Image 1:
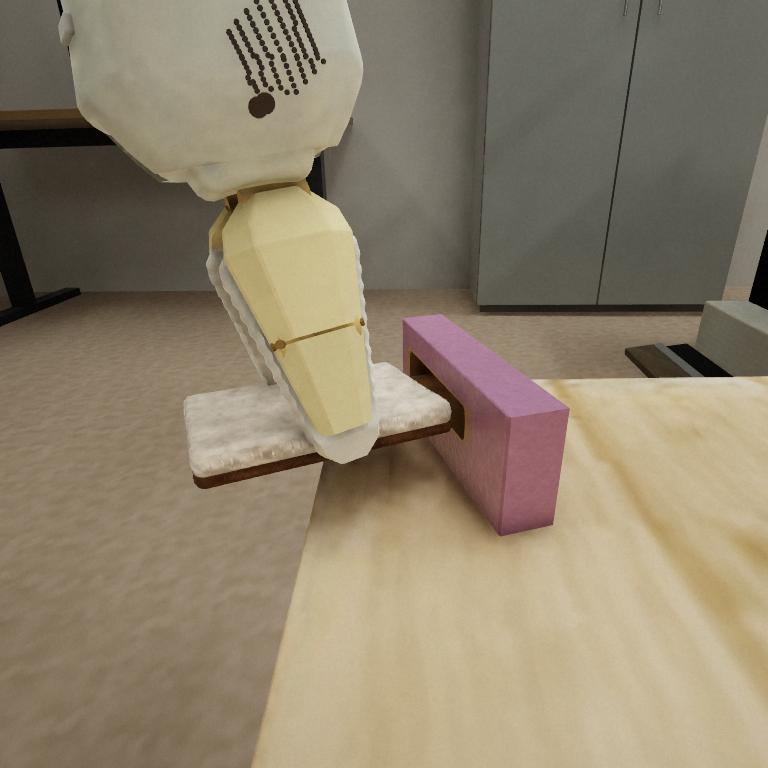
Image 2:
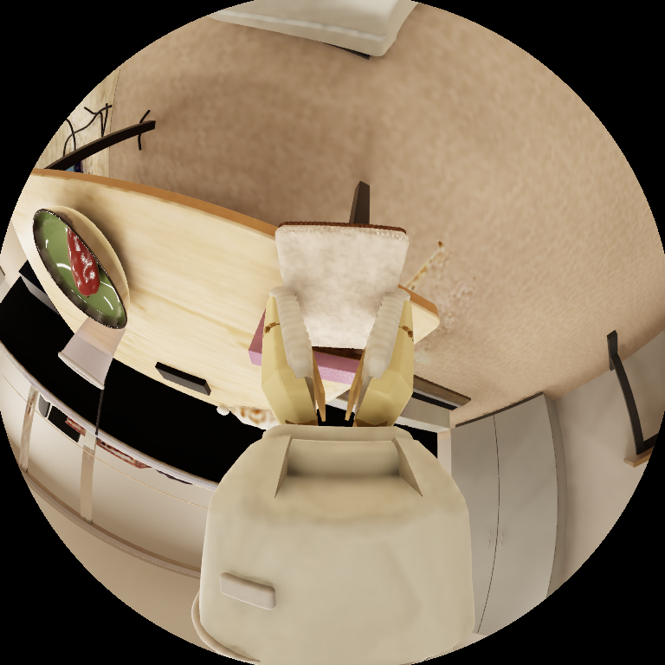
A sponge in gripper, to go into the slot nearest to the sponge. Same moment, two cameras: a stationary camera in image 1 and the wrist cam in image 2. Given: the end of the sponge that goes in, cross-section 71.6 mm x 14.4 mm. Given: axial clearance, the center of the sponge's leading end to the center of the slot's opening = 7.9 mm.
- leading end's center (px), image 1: [418, 392]
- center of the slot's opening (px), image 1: [433, 390]
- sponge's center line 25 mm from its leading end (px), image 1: [370, 401]
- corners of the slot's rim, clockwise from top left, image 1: [409, 349], [465, 407], [463, 442], [409, 377]
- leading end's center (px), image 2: [336, 342]
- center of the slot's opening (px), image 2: [335, 347]
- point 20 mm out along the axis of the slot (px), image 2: [339, 333]
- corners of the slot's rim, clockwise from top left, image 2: [296, 331], [376, 347], [375, 363], [291, 346]
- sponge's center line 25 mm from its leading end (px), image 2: [337, 323]
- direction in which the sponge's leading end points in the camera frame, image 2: [-0.01, 0.60, 0.80]
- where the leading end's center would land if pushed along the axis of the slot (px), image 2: [335, 347]
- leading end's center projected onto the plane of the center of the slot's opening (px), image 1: [433, 390]
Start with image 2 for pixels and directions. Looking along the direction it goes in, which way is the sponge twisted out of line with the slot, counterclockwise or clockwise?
It's twisted 5.7° counterclockwise out of line.
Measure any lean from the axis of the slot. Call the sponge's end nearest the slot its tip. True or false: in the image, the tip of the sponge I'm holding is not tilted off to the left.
True
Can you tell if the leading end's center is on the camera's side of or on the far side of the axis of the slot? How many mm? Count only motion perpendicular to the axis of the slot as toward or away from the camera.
0.1 mm to the camera's side
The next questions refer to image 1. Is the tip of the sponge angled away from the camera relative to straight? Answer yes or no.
yes
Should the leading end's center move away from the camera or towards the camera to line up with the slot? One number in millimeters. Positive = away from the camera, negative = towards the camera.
0.1
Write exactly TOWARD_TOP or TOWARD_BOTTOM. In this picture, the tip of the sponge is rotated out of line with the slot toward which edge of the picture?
TOWARD_TOP
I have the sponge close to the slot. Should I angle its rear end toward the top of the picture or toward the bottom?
Top
